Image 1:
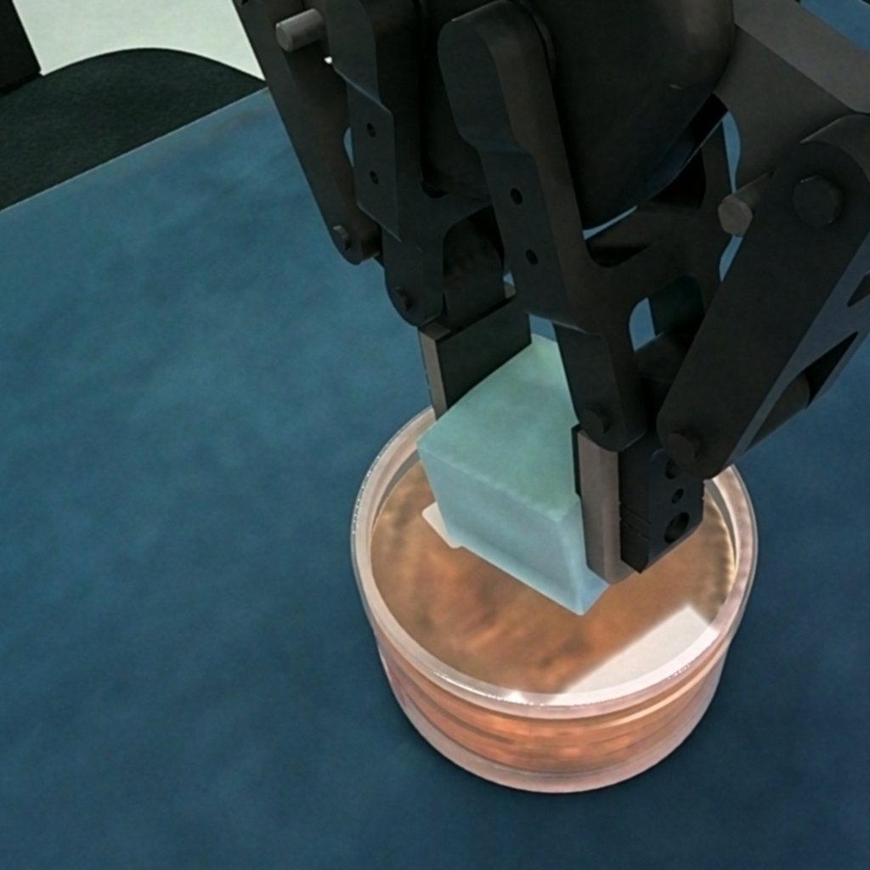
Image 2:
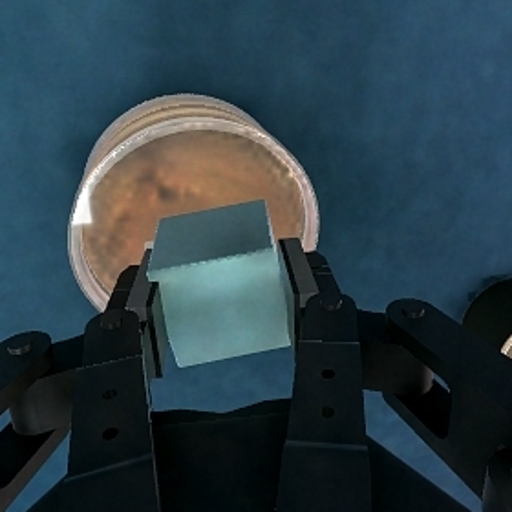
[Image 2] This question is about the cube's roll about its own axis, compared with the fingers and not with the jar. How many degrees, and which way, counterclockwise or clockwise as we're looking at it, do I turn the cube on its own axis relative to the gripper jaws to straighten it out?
8 degrees clockwise

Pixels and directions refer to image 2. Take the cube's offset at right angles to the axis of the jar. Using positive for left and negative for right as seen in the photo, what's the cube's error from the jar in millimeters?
-6 mm

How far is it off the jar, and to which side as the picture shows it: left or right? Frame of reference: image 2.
6 mm to the right

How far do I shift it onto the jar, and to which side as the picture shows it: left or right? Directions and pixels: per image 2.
6 mm to the left

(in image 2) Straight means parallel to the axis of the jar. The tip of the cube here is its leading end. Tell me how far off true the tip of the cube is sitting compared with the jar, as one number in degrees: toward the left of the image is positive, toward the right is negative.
-10°

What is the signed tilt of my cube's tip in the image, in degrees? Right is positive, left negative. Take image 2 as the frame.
10°

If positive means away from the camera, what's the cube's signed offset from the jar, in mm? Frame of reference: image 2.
+2 mm

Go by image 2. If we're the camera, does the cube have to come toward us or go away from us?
toward us

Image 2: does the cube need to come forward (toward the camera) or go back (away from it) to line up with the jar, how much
forward, 2 mm
